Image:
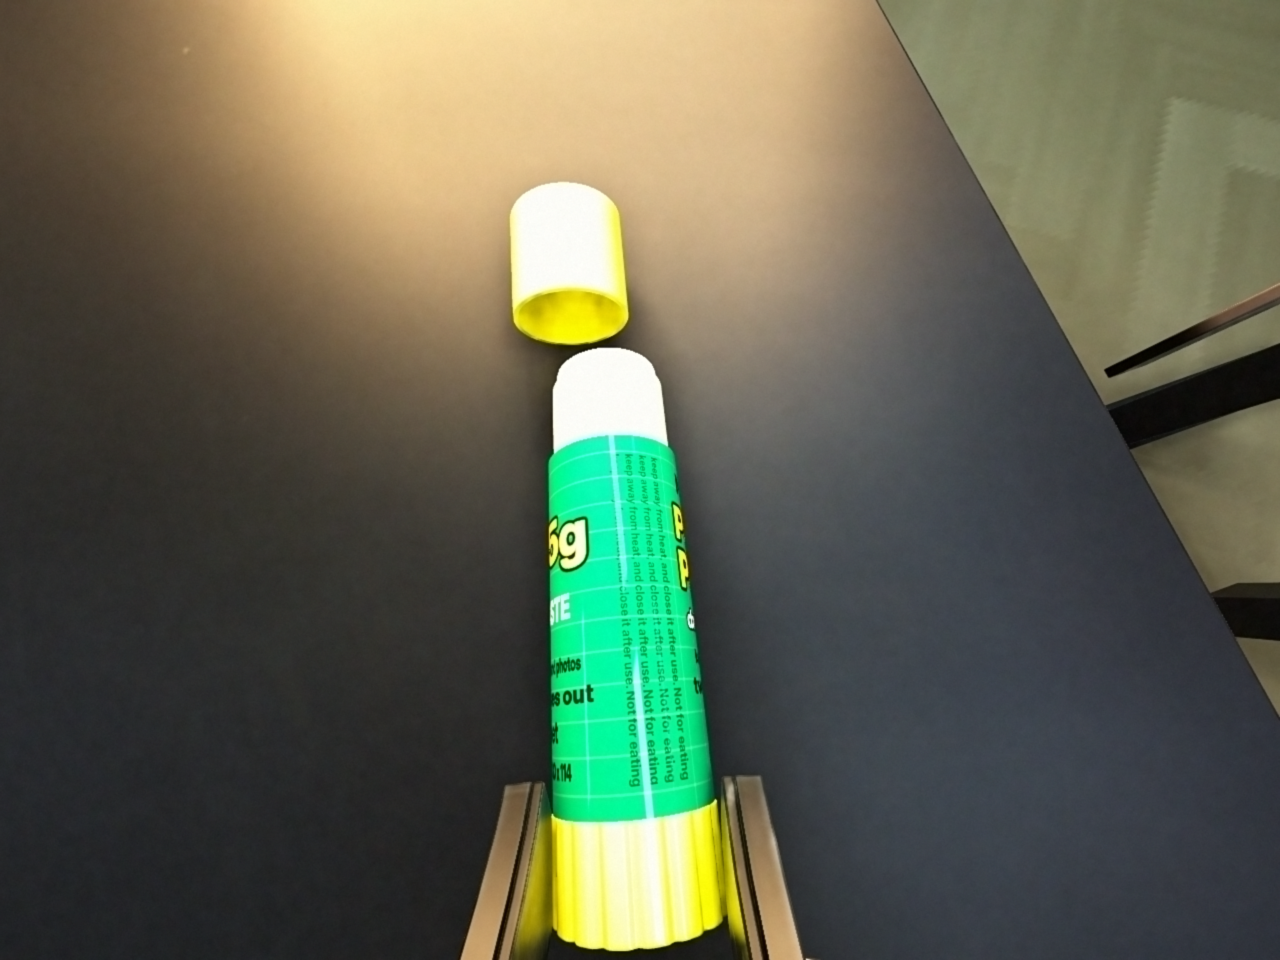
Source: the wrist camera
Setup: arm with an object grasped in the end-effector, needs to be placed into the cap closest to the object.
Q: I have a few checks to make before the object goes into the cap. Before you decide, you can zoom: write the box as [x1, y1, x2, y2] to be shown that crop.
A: [360, 40, 1080, 760]
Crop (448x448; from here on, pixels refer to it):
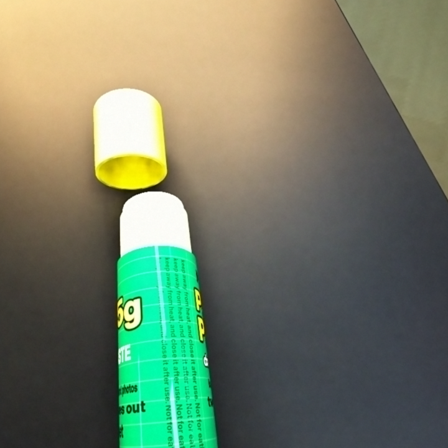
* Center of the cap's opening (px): [131, 173]
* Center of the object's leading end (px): [153, 209]
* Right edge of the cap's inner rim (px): [164, 172]
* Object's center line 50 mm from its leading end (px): [161, 330]
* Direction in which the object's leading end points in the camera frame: [-0.08, -0.91, 0.40]
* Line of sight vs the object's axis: 55.4°
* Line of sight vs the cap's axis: 61.3°
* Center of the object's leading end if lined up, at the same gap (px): [134, 213]
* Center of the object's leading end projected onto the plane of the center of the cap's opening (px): [150, 169]
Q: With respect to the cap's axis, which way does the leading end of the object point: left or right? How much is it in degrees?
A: Right, 0.7°
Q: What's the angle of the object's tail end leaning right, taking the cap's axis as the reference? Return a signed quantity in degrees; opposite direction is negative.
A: -0.7
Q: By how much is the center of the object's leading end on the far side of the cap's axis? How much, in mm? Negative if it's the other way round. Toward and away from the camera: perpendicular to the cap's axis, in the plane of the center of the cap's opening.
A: -2.8
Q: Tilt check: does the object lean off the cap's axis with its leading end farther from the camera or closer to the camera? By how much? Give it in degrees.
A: Farther, 11.9°
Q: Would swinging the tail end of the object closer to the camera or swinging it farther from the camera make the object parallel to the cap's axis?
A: Farther
